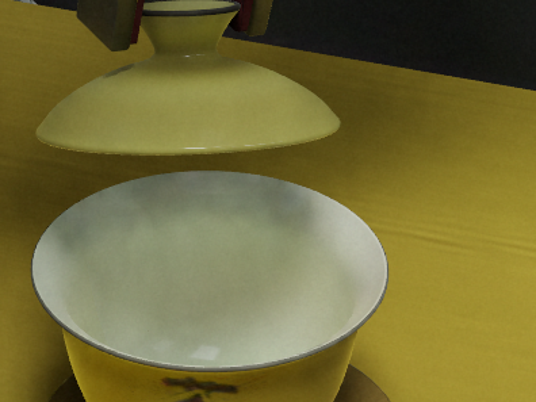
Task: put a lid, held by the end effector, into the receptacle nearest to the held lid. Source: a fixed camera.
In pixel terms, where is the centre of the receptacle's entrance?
[210, 265]

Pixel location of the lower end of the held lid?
[189, 131]

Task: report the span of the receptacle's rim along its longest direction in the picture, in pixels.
342

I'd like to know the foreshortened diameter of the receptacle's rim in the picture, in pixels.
189

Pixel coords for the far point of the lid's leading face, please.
[192, 110]

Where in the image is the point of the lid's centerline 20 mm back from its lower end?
[185, 50]

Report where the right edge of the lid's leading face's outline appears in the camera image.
[340, 126]

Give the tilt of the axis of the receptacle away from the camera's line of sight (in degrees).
56

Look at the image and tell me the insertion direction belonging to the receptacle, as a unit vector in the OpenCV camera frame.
[-0.07, 0.81, 0.59]

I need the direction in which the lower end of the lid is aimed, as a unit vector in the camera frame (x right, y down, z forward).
[0.02, 0.97, 0.23]

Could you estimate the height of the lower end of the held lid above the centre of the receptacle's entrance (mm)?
37.7

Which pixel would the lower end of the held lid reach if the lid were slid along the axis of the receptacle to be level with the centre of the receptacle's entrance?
[188, 258]

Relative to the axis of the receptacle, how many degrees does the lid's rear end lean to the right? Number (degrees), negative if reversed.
-3

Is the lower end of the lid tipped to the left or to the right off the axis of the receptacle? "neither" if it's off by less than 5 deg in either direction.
neither

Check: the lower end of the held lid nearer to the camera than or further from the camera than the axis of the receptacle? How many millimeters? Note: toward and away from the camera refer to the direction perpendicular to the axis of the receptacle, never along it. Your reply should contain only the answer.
3.1 mm further

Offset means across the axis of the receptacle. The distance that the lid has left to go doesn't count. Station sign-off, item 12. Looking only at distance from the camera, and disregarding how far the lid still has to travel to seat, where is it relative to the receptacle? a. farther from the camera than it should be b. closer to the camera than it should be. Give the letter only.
a

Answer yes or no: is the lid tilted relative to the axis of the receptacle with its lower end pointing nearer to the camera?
yes

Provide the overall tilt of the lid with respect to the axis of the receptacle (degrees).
23
